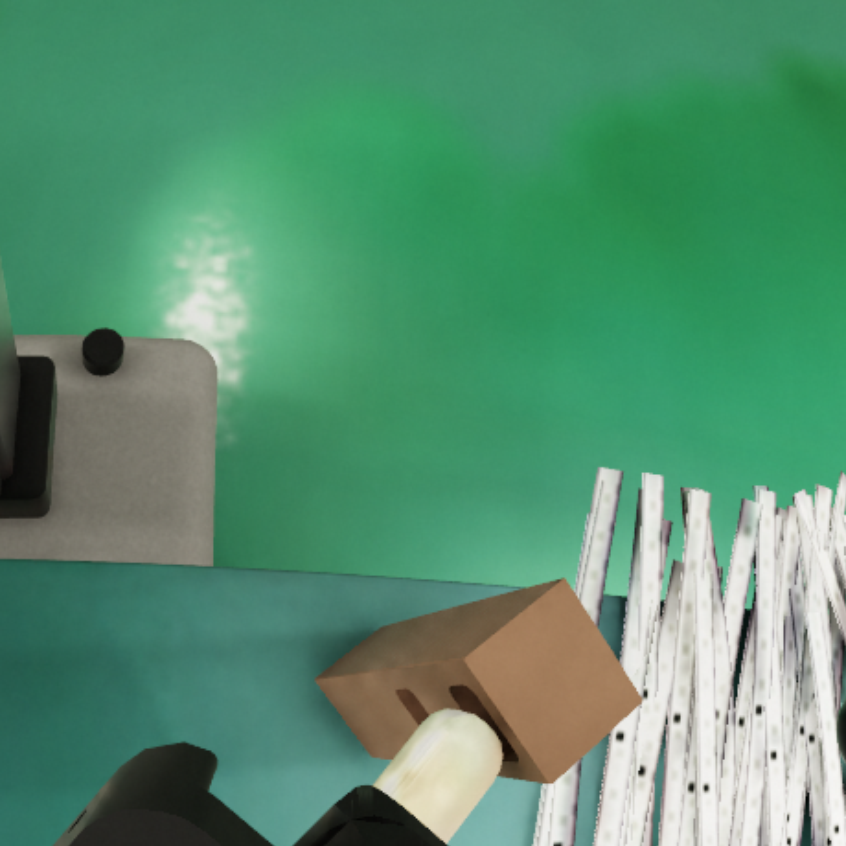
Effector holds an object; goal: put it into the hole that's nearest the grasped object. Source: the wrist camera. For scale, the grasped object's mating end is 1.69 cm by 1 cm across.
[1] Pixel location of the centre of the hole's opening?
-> (483, 724)
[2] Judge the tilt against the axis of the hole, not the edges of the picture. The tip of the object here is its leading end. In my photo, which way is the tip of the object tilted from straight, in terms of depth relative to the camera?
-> Toward the camera
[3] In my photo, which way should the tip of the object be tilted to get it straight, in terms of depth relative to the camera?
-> Away from the camera
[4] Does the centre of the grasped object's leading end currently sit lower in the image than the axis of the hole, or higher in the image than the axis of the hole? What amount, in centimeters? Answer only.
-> Higher, 0.03 cm
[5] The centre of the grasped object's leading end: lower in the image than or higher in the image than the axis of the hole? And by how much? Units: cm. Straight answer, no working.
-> Higher, 0.03 cm
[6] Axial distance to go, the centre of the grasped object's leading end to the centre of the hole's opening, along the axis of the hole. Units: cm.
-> 0.20 cm
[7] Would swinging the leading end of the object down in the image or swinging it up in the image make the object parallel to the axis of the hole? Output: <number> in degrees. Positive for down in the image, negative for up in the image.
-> 11.3
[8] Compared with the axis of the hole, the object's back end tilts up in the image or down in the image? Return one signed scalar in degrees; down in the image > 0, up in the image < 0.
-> 11.3
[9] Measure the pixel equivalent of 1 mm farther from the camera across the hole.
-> 1.6
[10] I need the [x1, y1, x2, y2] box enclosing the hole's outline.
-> [444, 684, 523, 763]
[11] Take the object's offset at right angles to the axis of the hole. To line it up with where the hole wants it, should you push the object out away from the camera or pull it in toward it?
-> Push out
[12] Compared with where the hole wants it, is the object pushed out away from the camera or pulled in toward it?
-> Pulled in
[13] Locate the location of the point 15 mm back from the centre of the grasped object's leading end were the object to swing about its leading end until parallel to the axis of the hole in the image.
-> (422, 773)
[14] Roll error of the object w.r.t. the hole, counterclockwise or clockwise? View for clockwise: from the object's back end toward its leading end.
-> Clockwise
